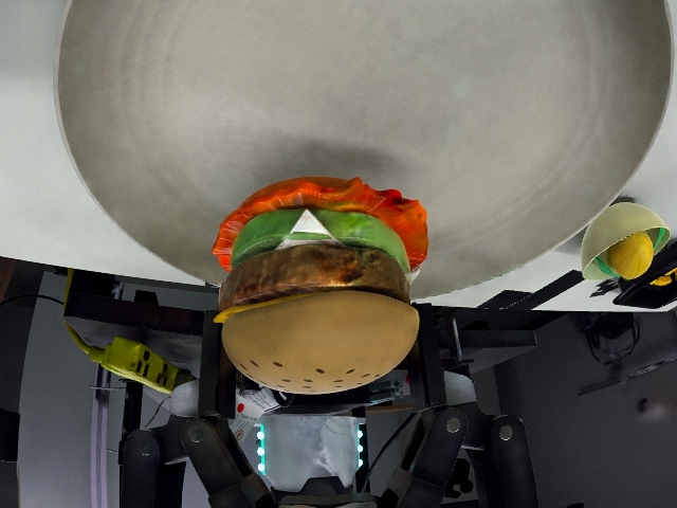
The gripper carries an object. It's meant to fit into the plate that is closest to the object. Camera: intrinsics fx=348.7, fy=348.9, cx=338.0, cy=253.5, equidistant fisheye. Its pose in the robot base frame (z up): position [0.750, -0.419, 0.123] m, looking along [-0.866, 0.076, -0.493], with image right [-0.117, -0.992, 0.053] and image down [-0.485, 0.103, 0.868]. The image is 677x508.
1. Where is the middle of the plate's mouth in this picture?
(387, 186)
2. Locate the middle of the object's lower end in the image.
(318, 230)
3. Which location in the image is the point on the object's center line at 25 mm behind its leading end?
(320, 286)
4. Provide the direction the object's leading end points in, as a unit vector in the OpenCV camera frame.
[-0.05, -0.86, 0.51]
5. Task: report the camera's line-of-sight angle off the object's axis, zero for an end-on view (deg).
55.5
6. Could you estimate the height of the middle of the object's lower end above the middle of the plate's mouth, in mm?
7.2
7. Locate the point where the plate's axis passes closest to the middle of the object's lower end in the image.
(390, 200)
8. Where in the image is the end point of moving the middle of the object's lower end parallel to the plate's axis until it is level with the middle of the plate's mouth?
(317, 216)
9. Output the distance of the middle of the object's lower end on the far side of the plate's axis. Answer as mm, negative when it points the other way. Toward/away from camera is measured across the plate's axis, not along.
15.4
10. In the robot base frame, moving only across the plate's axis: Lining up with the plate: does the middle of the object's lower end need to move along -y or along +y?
-y
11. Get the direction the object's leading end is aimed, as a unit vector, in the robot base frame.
[-0.02, 0.00, -1.00]
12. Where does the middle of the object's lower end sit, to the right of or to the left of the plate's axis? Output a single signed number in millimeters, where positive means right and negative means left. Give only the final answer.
-29.0
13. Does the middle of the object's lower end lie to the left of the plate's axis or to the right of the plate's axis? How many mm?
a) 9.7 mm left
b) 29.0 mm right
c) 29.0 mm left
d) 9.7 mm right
c
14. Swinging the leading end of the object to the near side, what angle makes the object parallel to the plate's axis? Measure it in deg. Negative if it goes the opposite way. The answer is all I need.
0.9
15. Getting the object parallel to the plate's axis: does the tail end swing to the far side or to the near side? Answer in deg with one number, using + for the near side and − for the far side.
-0.9
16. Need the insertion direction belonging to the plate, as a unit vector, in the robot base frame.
[0.00, 0.00, -1.00]
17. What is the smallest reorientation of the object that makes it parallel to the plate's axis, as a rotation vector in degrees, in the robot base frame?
[0, -1, 0]
